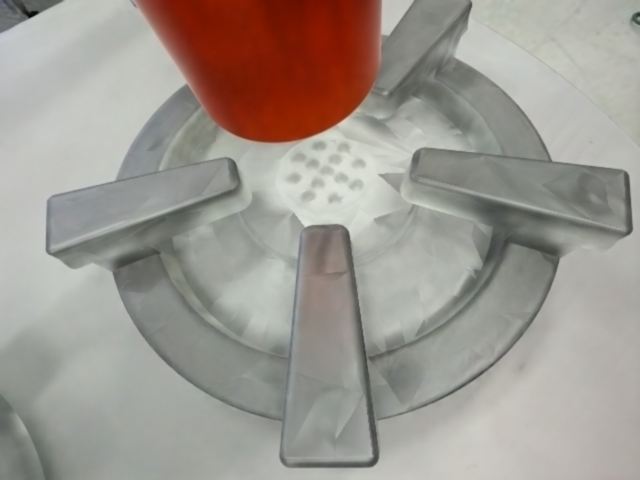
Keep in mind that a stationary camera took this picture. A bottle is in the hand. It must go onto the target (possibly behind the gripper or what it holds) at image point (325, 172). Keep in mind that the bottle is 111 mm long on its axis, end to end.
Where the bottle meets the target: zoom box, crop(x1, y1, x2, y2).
crop(180, 0, 480, 300)
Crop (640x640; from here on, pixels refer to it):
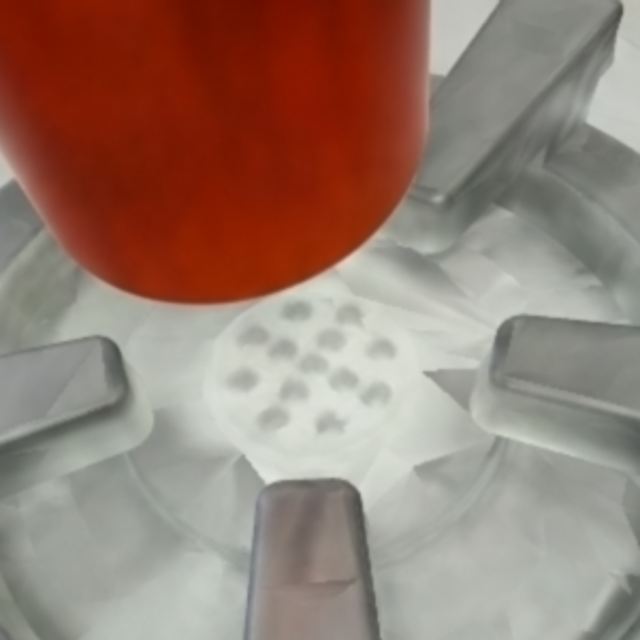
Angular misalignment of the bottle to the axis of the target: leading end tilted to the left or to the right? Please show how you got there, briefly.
Leading end at (229, 146)
10 mm back along its center line: (199, 41)
If it were straight, that would be at (208, 33)
The difference has a component of 9.9 px to the left
At about 12.77 px/mm, that's 9.9 / 12.77 = 0.8 mm
Its rear end leans asin(0.8 / 10) = 5° that way, so its leading end points to the right
Answer: Right
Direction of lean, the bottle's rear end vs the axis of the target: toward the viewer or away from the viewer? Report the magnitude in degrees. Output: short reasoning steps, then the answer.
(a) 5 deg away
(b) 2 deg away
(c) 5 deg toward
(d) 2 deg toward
Leading end at (229, 146)
10 mm back along its center line: (199, 41)
If it were straight, that would be at (208, 33)
The difference has a component of 6.3 px toward the viewer
At about 8.02 px/mm, that's 6.3 / 8.02 = 0.8 mm
Its rear end leans asin(0.8 / 10) = 5° that way, so its leading end points away from the viewer
Answer: c
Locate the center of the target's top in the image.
(309, 367)
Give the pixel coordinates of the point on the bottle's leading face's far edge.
(212, 11)
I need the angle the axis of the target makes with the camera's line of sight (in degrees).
36 deg
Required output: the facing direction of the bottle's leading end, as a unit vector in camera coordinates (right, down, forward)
[0.14, 0.32, 0.94]
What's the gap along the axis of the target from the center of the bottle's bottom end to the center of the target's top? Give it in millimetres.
35.7 mm
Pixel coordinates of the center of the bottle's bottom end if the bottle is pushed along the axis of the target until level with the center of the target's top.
(270, 374)
